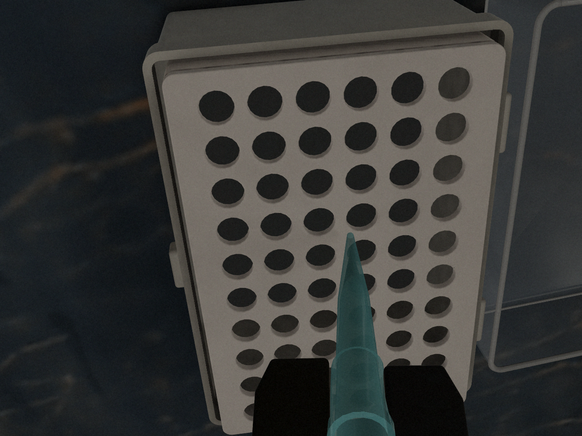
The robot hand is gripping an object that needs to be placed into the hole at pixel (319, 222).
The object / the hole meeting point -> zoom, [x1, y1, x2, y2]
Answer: [250, 180, 390, 320]
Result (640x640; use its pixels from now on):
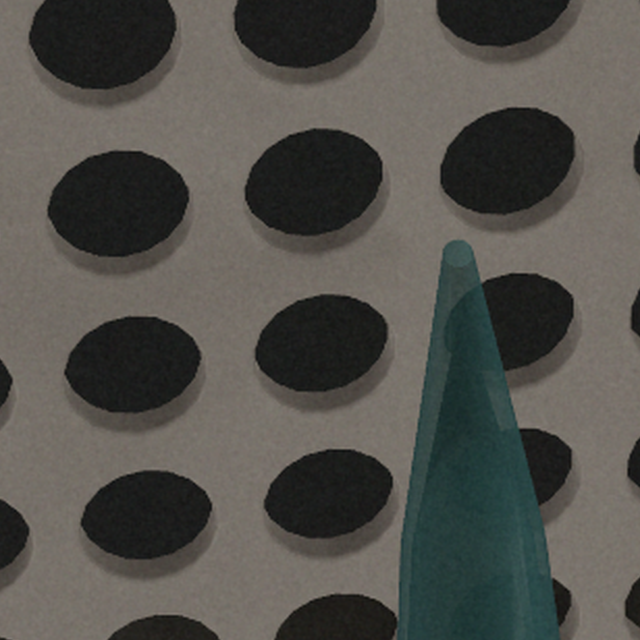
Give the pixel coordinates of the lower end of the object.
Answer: x=457, y=253
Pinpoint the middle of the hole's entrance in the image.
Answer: x=317, y=193
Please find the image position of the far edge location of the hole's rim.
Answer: x=336, y=251
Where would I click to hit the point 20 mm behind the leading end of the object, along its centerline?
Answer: x=467, y=425
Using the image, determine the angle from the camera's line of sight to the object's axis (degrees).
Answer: 23.5
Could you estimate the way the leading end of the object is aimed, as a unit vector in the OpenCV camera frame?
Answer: [0.07, -0.37, 0.93]
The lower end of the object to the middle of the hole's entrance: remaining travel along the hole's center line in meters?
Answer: 0.0041 m
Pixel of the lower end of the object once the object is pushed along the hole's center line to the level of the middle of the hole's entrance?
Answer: x=443, y=212
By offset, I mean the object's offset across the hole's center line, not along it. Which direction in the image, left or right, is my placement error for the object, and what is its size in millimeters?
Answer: Right, 6.1 mm
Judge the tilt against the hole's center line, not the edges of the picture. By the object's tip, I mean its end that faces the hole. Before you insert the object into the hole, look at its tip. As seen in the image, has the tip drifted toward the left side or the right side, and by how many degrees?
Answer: The right side, 7.0 degrees
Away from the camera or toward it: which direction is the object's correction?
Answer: Toward the camera.
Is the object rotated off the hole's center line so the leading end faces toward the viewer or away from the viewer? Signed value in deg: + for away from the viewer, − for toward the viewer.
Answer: 11.1
